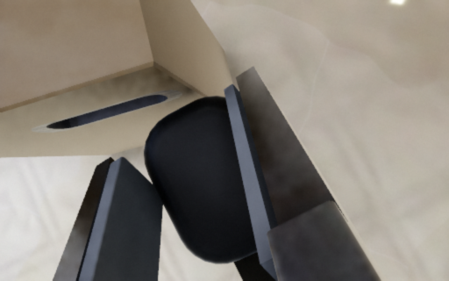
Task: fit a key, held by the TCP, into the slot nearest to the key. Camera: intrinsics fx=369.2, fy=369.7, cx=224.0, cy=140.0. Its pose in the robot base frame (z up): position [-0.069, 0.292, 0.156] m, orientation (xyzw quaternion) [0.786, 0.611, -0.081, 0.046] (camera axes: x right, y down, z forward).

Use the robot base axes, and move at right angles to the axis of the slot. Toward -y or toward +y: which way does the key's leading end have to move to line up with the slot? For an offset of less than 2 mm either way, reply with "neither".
-y
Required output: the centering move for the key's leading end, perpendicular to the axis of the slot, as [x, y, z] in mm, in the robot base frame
[0.0, -16.0, 3.9]
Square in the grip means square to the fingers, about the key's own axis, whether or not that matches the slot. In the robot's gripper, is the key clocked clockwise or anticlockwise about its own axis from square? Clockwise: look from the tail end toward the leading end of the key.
clockwise
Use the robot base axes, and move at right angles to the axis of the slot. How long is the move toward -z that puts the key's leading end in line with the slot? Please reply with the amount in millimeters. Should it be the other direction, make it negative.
-3.9
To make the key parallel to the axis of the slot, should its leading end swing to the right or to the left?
right
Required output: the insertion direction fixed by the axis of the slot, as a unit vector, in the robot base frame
[-1.00, 0.00, 0.00]
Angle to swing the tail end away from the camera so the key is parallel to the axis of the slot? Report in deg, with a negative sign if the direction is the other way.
0
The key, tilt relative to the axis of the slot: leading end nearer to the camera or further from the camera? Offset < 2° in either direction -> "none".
none
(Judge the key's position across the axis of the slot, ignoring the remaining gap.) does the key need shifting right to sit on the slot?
no
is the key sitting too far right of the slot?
yes
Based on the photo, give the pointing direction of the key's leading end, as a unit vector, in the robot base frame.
[-0.97, -0.21, 0.08]
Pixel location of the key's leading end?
[182, 107]
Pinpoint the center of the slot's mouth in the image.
[107, 112]
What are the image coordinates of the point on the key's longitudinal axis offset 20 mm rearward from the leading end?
[221, 187]
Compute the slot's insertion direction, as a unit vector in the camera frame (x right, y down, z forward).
[-0.24, -0.97, 0.07]
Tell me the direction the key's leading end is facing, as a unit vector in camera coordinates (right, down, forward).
[-0.45, -0.89, 0.02]
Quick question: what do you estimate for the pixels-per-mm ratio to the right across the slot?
4.6
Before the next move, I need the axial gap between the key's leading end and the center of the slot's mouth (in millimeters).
2.8
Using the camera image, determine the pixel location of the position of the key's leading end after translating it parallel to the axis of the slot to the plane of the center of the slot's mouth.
[179, 96]
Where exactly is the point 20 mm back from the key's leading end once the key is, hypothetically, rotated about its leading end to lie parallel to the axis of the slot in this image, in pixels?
[203, 194]
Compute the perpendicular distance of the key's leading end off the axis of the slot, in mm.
16.4
